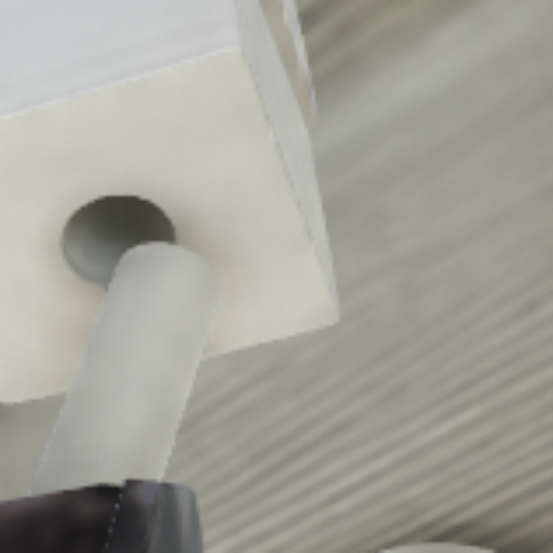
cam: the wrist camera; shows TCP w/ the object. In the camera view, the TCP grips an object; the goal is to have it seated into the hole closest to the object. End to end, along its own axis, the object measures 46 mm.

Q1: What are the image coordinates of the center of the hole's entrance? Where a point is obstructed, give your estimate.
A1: [118, 242]
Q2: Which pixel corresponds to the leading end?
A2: [170, 278]
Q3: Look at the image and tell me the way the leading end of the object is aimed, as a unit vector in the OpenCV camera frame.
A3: [0.36, -0.63, 0.68]
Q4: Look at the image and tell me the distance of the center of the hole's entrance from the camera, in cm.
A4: 15.3 cm
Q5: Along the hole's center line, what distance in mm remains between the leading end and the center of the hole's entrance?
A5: 2.1 mm
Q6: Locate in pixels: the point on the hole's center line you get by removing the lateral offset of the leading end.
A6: [119, 258]
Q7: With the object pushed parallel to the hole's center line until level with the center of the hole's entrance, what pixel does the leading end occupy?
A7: [168, 262]
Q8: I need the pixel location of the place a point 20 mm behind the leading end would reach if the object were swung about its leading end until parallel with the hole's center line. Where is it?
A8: [183, 452]
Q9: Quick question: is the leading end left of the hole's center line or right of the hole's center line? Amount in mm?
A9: Right, 4.0 mm
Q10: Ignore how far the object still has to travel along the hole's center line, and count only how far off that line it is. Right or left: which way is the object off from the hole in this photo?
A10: It's off to the right.
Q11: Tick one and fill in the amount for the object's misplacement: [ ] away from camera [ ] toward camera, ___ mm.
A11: Away from camera, 2.2 mm
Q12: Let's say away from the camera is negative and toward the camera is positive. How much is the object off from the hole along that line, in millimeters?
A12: -2.2 mm
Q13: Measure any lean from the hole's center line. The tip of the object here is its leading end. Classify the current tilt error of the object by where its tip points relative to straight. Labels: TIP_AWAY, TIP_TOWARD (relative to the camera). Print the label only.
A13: TIP_TOWARD
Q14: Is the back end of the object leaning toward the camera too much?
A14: No
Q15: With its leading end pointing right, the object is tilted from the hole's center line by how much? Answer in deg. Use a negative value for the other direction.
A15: 17
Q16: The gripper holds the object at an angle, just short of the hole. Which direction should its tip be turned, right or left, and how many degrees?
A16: Left, 17 degrees
